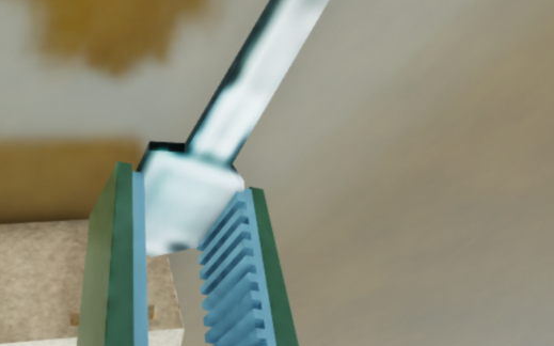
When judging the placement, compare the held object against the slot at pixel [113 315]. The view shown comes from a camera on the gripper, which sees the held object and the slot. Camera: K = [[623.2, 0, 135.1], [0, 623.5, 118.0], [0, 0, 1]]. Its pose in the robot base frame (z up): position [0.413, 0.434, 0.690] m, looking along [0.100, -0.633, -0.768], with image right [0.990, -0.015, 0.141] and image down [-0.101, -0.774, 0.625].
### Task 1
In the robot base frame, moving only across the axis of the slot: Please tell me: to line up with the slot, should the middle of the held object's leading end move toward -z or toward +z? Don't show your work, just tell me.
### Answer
-z

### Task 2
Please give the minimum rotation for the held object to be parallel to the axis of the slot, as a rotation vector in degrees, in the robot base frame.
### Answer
[-7, 1, 13]

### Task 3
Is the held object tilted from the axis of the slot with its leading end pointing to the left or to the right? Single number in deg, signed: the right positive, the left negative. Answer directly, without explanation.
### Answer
-14

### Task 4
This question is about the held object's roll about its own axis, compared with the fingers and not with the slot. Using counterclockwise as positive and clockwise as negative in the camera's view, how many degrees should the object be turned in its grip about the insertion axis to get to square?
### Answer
+7°

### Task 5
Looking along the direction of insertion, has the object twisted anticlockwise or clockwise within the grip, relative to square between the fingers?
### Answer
clockwise

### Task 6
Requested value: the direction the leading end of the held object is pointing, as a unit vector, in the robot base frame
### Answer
[-0.31, -0.94, -0.13]

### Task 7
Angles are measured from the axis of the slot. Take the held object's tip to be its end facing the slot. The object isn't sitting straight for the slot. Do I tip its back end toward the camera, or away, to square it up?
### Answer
Away

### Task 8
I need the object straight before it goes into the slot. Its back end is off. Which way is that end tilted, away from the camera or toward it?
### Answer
Toward the camera.

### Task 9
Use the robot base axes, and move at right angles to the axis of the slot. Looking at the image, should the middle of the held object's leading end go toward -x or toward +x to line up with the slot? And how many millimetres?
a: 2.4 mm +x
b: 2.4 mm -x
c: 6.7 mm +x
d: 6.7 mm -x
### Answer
d

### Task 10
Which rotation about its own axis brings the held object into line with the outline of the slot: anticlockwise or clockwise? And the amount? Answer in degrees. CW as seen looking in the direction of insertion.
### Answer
12° anticlockwise
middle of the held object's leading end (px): (145, 250)
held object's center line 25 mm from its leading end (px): (178, 194)
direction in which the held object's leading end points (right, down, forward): [-0.31, 0.68, 0.66]
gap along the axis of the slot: 30.6 mm
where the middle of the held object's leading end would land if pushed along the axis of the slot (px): (136, 317)
